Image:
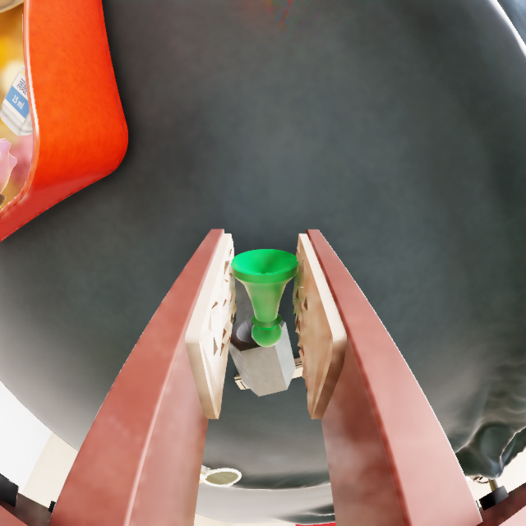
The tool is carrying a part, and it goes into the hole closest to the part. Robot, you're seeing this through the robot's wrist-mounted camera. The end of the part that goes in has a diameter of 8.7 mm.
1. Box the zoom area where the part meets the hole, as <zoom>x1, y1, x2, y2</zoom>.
<zoom>160, 220, 340, 400</zoom>
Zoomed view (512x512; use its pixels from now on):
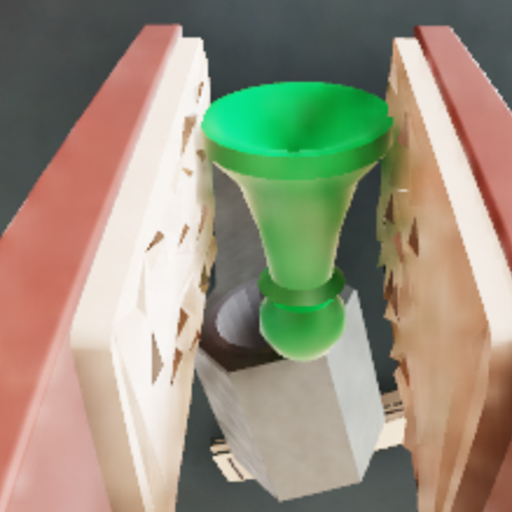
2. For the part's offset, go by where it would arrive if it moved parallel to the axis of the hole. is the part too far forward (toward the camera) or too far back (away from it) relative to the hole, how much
too far forward, 8 mm
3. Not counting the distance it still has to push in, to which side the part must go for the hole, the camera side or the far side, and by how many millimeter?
To the far side, 8 mm.
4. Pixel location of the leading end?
[303, 348]
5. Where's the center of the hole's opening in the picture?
[267, 311]
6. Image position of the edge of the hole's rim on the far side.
[259, 282]
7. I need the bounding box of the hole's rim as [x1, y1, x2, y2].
[216, 278, 320, 347]
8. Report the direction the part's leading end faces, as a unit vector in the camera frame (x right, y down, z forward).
[0.03, 0.92, 0.39]
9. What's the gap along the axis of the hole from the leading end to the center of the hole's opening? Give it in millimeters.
0 mm
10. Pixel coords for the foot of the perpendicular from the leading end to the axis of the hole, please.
[267, 311]
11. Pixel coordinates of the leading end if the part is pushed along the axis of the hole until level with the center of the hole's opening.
[303, 349]
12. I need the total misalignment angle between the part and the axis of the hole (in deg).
11°
